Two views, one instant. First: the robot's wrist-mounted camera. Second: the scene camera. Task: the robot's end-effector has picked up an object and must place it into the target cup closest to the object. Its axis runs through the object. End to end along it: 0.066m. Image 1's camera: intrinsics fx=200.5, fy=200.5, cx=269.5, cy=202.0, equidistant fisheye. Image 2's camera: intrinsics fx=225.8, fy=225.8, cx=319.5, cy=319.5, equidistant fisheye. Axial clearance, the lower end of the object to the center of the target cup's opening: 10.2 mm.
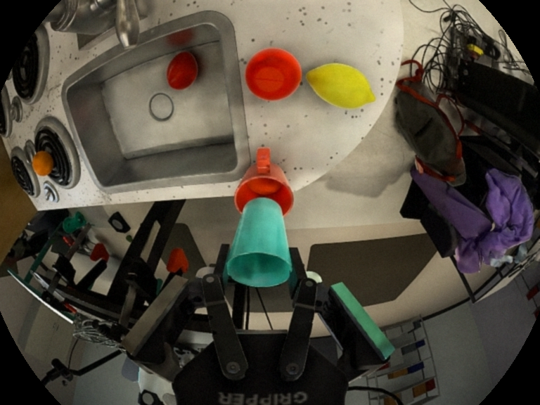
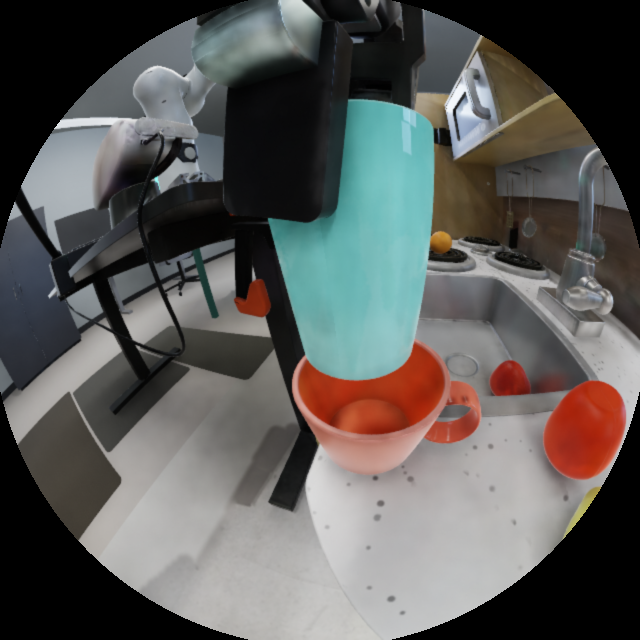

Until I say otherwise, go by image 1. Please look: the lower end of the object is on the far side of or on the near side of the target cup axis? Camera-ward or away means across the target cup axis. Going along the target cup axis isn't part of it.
Far side
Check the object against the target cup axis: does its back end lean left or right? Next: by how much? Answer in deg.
0.4° left
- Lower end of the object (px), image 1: [262, 212]
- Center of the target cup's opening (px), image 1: [263, 201]
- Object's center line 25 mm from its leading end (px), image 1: [261, 231]
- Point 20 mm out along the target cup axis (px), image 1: [263, 215]
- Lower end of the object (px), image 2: [358, 345]
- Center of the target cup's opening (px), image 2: [371, 371]
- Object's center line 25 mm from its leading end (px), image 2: [355, 275]
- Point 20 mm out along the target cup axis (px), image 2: [371, 323]
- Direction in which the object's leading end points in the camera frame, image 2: [0.12, 0.88, 0.46]
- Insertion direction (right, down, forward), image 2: [0.12, 0.88, 0.46]
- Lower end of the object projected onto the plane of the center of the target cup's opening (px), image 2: [359, 367]
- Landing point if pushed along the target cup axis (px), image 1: [262, 205]
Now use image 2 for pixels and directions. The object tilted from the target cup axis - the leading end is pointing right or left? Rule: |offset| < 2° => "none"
none
